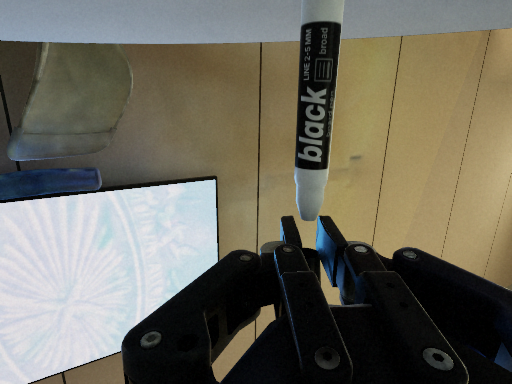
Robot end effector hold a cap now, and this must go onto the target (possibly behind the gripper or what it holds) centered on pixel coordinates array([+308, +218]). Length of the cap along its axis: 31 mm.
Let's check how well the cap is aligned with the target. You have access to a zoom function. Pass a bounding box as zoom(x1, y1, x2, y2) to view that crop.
zoom(260, 190, 360, 290)
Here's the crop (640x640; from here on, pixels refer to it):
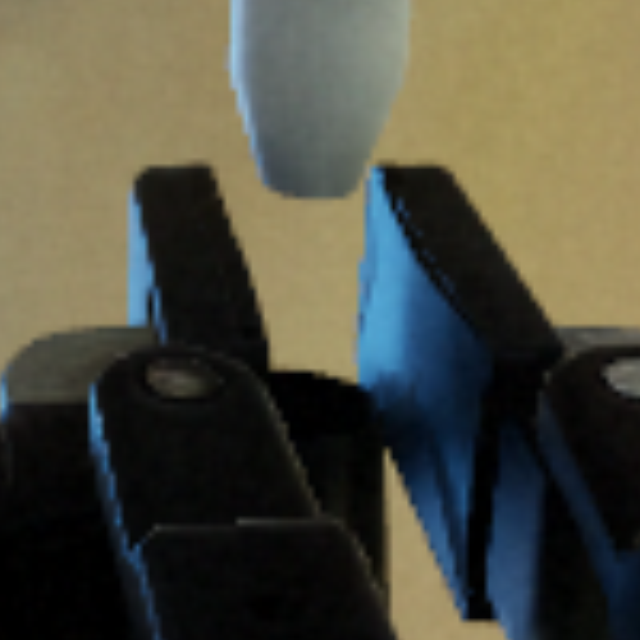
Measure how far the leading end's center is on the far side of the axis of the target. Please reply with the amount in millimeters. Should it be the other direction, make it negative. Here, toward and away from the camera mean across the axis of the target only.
-2.5
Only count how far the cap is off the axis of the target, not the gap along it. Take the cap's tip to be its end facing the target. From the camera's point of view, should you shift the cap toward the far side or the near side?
The far side
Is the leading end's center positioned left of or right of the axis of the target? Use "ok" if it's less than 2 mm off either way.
ok
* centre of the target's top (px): (308, 182)
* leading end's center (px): (293, 400)
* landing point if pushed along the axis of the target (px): (307, 193)
